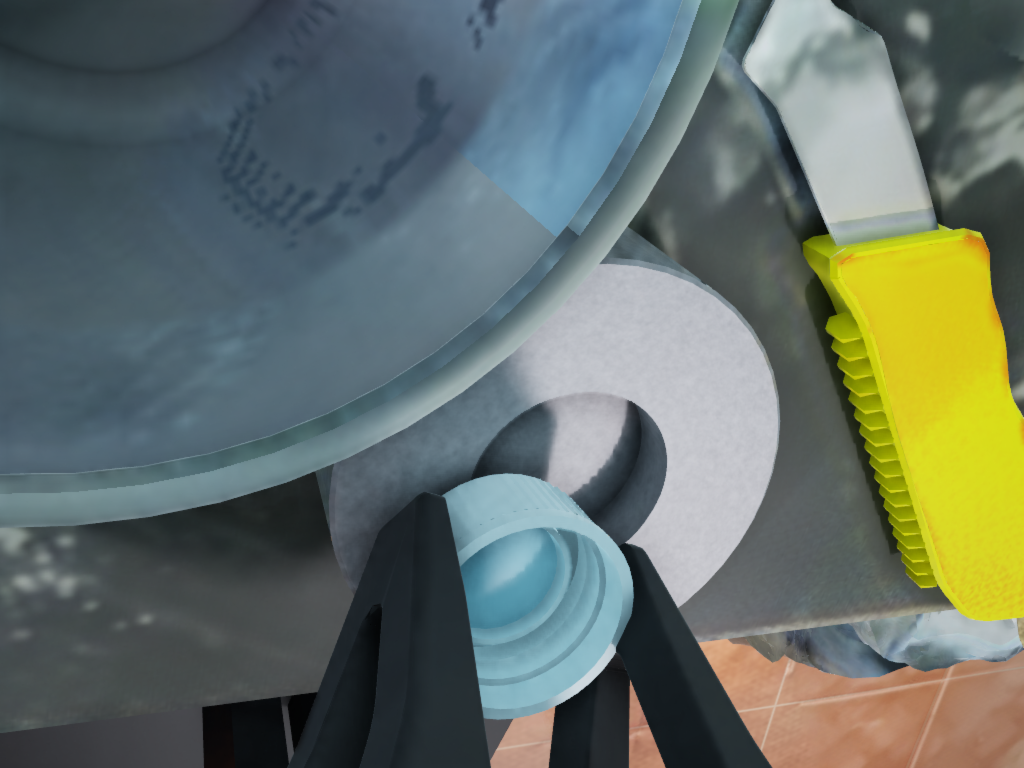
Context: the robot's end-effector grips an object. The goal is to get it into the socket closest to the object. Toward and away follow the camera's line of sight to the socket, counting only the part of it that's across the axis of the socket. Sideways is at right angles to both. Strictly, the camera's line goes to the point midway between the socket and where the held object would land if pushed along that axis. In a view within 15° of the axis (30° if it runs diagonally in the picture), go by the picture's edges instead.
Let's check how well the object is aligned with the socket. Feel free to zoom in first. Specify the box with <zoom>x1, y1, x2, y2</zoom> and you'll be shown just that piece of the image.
<zoom>220, 178, 810, 768</zoom>
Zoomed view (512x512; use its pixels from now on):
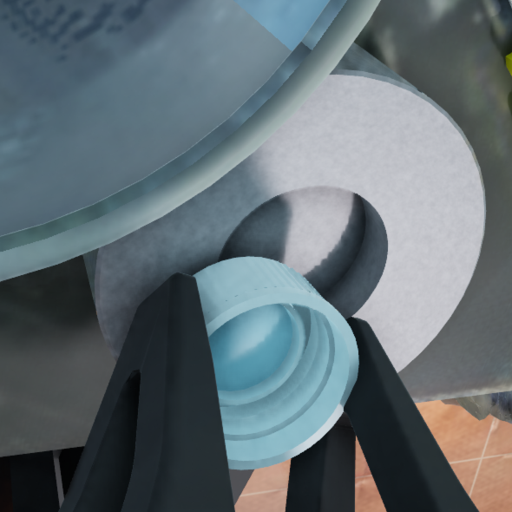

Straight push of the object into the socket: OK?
Not yet. Swing the object's tail end 5° left and 5° away from the camera, pivoting on its leading end. Shift the object 16.0 mm right and 2.5 mm towards the camera. Then slide it straight in.
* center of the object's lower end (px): [235, 333]
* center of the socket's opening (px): [303, 267]
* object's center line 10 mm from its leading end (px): [254, 364]
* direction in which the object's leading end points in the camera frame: [-0.34, -0.32, 0.88]
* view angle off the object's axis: 35°
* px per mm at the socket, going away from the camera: 4.5
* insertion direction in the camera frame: [-0.30, -0.44, 0.85]
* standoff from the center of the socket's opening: 3.2 mm
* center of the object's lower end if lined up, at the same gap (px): [310, 277]
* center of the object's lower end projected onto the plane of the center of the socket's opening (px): [230, 322]
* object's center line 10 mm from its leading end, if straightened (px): [252, 370]
